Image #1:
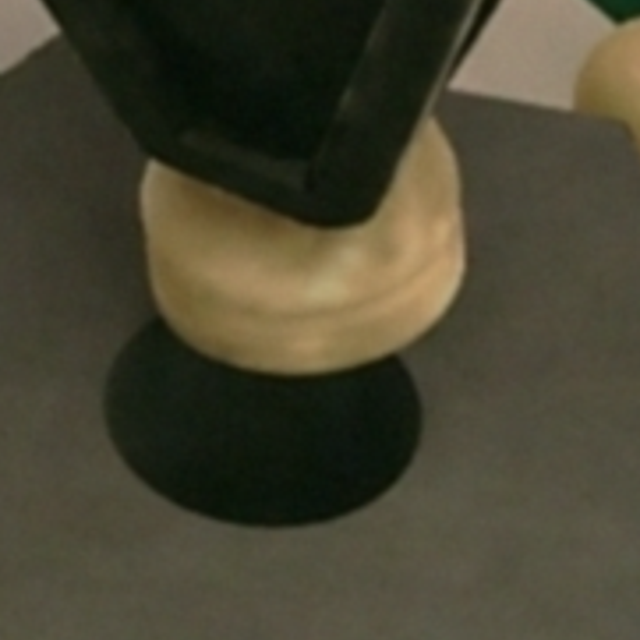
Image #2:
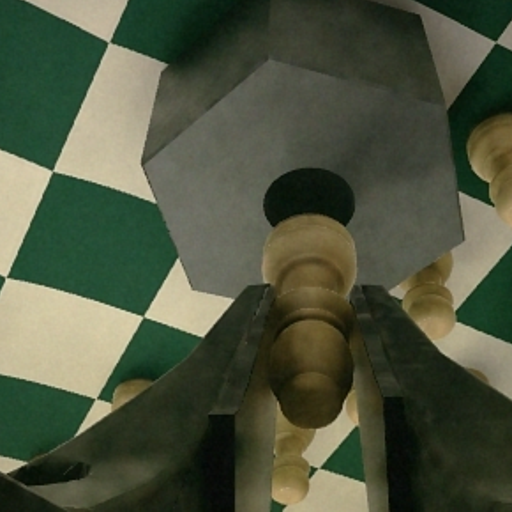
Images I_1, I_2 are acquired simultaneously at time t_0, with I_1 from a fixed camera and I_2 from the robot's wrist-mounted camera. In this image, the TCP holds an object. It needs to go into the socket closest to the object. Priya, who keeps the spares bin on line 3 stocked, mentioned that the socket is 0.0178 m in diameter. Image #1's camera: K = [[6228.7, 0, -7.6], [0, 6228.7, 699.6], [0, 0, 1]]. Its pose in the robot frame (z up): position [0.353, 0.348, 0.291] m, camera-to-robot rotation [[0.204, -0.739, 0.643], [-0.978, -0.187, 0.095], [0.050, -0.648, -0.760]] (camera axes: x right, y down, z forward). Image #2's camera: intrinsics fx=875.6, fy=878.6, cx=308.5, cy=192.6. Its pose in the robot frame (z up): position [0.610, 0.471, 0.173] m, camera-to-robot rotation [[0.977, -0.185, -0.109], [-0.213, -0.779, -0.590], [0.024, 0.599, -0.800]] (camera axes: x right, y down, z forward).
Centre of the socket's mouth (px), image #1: (262, 409)
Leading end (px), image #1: (307, 270)
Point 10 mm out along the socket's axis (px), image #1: (277, 283)
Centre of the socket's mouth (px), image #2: (309, 205)
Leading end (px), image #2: (309, 253)
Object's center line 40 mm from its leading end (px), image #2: (311, 398)
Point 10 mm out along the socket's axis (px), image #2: (310, 238)
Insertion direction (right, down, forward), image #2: [-0.02, -0.60, 0.80]
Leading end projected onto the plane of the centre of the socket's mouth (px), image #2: (307, 212)
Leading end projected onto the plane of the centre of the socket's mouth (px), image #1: (288, 422)

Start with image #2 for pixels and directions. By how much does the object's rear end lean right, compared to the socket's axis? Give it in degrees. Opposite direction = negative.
-1

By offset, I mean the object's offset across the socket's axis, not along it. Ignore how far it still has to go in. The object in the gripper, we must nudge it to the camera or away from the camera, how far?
To the camera, 1.7 mm.

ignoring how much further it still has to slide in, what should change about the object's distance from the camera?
make it closer

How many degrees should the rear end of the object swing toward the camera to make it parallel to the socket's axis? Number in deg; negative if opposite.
-10

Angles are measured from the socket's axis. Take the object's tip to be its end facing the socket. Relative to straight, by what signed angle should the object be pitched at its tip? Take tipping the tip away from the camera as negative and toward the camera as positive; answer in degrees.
+10°

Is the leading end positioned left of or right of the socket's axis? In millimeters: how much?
Left, 0.4 mm
